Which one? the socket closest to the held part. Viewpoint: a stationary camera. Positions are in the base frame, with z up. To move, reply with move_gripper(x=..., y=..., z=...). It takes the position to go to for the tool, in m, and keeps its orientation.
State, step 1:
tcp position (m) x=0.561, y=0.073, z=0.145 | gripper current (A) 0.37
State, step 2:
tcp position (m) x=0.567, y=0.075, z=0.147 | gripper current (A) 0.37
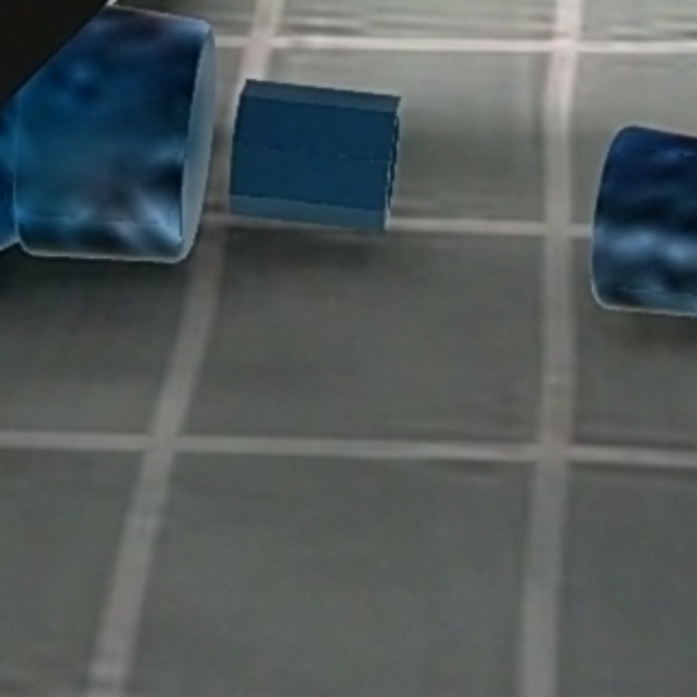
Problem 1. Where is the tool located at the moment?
x=0.567, y=0.075, z=0.147
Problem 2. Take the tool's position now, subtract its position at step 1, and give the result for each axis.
x=0.006, y=0.002, z=0.002
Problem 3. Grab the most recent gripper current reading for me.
0.37 A
